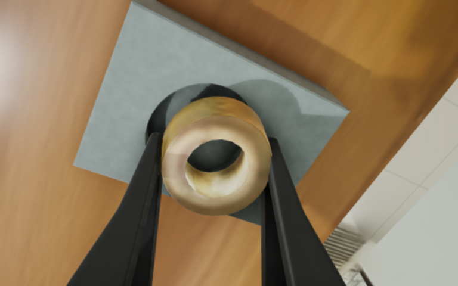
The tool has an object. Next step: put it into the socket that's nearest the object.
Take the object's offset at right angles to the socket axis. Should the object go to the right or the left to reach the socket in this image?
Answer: The left
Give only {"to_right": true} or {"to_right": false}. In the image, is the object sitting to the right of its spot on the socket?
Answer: {"to_right": true}
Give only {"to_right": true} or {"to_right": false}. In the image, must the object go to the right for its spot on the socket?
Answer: {"to_right": false}
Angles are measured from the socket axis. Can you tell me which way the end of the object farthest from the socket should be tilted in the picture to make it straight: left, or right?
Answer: Right
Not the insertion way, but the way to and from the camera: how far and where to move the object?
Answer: 3.3 mm closer to the camera
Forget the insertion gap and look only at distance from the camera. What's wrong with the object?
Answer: Too far from the camera.
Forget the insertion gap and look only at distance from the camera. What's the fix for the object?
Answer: Move it toward the camera.
